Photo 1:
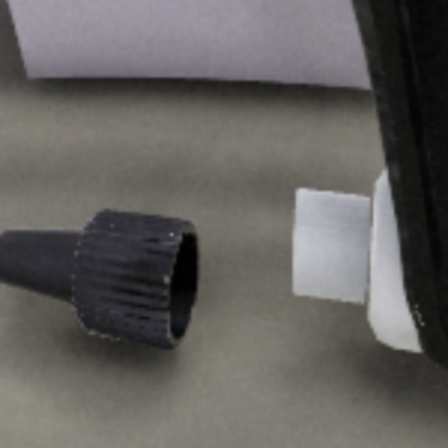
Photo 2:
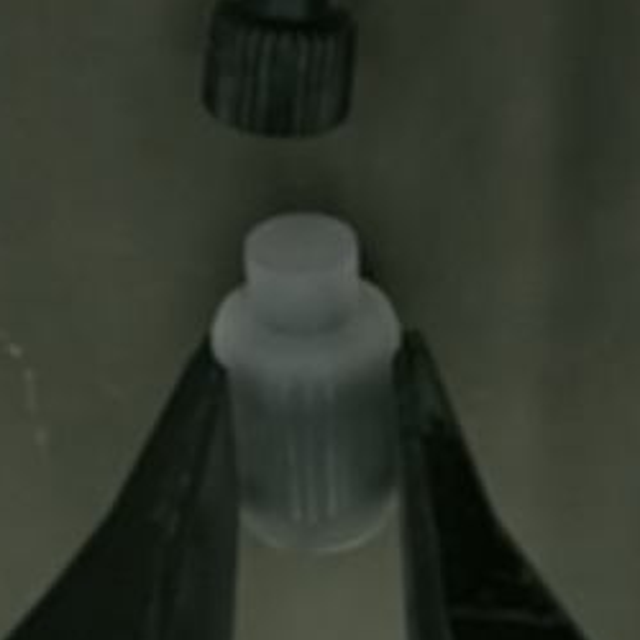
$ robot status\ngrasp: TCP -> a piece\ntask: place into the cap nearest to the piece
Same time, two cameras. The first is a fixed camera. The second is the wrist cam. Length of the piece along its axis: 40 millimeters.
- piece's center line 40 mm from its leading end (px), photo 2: (314, 501)
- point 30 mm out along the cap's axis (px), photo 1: (436, 342)
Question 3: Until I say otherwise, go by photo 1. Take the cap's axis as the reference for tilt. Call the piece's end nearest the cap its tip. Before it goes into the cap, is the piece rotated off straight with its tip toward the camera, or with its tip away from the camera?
It's rotated with its tip toward the camera.
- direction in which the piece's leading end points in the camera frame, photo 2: [-0.03, -0.91, -0.40]
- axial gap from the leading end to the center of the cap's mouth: 12.5 mm
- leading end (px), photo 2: (300, 243)
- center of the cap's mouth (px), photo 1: (183, 286)
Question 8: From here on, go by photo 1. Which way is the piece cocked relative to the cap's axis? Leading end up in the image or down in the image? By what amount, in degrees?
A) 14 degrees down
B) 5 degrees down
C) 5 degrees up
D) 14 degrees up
B
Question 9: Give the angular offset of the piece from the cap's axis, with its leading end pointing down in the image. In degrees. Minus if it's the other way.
+5
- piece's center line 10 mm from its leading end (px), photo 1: (382, 252)
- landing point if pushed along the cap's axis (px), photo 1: (189, 221)
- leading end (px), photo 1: (295, 241)
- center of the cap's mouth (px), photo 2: (275, 107)
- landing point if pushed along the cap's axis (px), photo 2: (312, 139)
